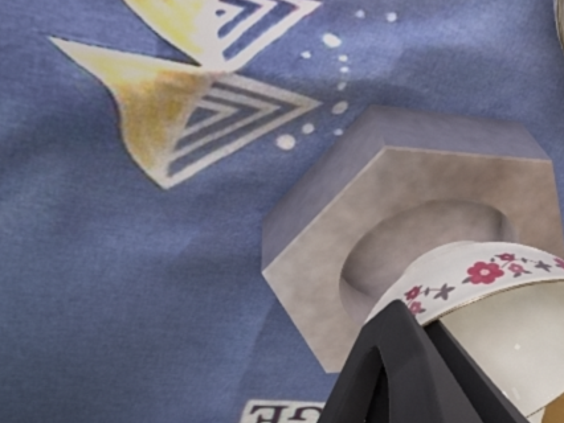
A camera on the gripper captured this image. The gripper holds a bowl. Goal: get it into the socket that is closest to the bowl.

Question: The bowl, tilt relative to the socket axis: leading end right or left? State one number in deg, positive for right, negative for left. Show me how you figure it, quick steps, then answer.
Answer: Leading end at [447, 277]
30 mm back along its center line: [478, 354]
If it were straight, that would be at [474, 347]
The difference has a component of 2.0 px right
At about 3.2 px/mm, that's 2.0 / 3.2 = 0.6 mm
Its rear end leans asin(0.6 / 30) = 1° that way, so its leading end points left
Final answer: -1
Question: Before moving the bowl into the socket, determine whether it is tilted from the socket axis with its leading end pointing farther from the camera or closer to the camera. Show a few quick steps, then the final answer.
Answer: If it were straight, the bowl would be seen about 49° from end-on
It's seen about 57° from end-on
Its rear end leans 57 - 49 = 8° farther from the camera, so its leading end points closer to the camera
Final answer: Closer
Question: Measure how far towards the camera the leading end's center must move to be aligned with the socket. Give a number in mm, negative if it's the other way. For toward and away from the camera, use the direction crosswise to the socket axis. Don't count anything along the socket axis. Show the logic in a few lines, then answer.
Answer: Leading end at [447, 277], socket at [433, 273]
Gap along the axis ≈ 33.4 mm
Pushed straight in, it lands at [424, 218]
Its miss has a component of 54.5 px closer to the camera
Scale that way ≈ 1.67 px/mm
Offset = 54.5 / 1.67 = 32.6 mm
Final answer: -32.6
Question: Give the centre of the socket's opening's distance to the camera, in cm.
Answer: 24.4 cm
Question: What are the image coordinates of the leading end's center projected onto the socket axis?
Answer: [455, 335]
